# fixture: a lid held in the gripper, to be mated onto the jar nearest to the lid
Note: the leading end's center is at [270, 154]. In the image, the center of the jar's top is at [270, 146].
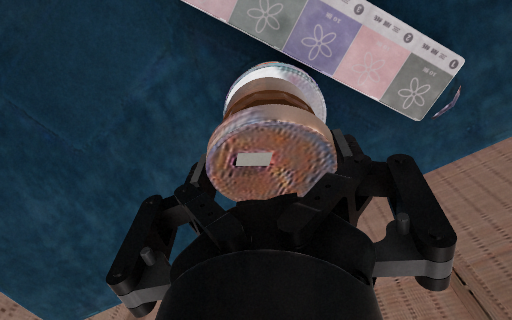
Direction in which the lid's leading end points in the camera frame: [-0.01, -0.74, 0.67]
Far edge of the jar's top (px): [273, 189]
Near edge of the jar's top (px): [266, 95]
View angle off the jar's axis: 25°
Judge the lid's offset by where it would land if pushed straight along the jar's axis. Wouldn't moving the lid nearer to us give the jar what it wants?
No
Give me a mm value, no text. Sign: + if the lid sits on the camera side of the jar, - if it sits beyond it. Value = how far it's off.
4.3
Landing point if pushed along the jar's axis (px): [269, 141]
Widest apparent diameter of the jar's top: 102 px
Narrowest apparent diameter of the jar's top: 92 px
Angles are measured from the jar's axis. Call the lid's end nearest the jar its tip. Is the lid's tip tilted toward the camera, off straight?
Yes.
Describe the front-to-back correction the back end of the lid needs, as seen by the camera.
Leaning toward the camera
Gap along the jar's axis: 22.6 mm
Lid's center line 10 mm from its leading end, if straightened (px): [270, 161]
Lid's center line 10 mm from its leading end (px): [271, 166]
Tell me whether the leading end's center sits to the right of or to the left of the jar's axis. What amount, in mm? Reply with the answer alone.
Left, 0.4 mm
